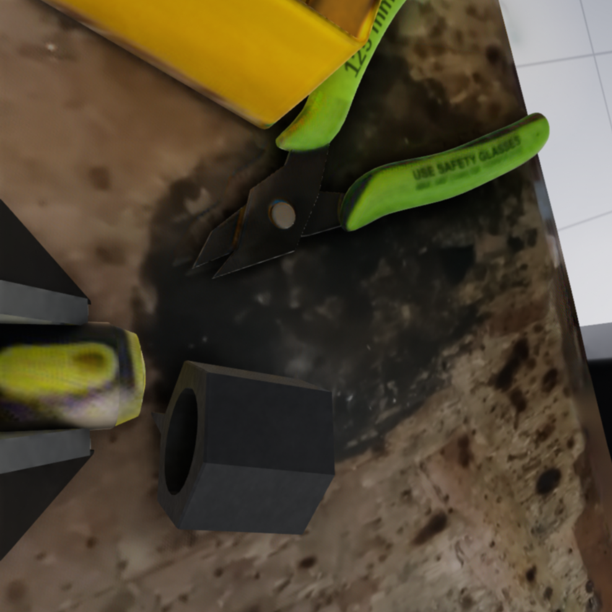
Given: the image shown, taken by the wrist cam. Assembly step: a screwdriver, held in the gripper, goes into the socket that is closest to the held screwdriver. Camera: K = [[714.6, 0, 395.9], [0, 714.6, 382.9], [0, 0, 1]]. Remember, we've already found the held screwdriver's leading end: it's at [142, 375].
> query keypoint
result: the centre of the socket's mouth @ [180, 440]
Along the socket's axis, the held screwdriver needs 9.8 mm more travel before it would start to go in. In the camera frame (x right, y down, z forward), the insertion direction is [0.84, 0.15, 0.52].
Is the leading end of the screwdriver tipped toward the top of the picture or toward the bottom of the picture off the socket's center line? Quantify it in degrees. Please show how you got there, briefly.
Leading end at [142, 375]
20 mm back along its center line: [44, 377]
If it were straight, that would be at [46, 360]
The difference has a component of 16.5 px toward the bottom of the picture
At about 4.67 px/mm, that's 16.5 / 4.67 = 3.5 mm
Its rear end leans asin(3.5 / 20) = 10° that way, so its leading end points toward the top of the picture
So: 10° up
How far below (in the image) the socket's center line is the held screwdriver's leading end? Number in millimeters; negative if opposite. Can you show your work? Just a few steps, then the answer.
Leading end at [142, 375], socket at [180, 440]
Gap along the axis ≈ 9.8 mm
Pushed straight in, it lands at [185, 381]
Its miss has a component of 59.2 px toward the top of the picture
Scale that way ≈ 4.31 px/mm
Offset = 59.2 / 4.31 = 13.7 mm
So: -13.7
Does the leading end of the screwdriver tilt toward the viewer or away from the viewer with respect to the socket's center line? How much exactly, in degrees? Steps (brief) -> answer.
If it were straight, the screwdriver would be seen about 78° from end-on
It's seen about 80° from end-on
Its rear end leans 80 - 78 = 2° away from the viewer, so its leading end points toward the viewer
So: 2° toward
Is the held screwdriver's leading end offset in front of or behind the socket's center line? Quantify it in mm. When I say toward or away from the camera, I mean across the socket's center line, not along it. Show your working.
Leading end at [142, 375], socket at [180, 440]
Gap along the axis ≈ 9.8 mm
Pushed straight in, it lands at [185, 381]
Its miss has a component of 4.0 px away from the viewer
Scale that way ≈ 1.16 px/mm
Offset = 4.0 / 1.16 = 3.4 mm
So: 3.4 mm behind
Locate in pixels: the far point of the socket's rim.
[166, 437]
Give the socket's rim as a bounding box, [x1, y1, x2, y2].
[164, 386, 197, 495]
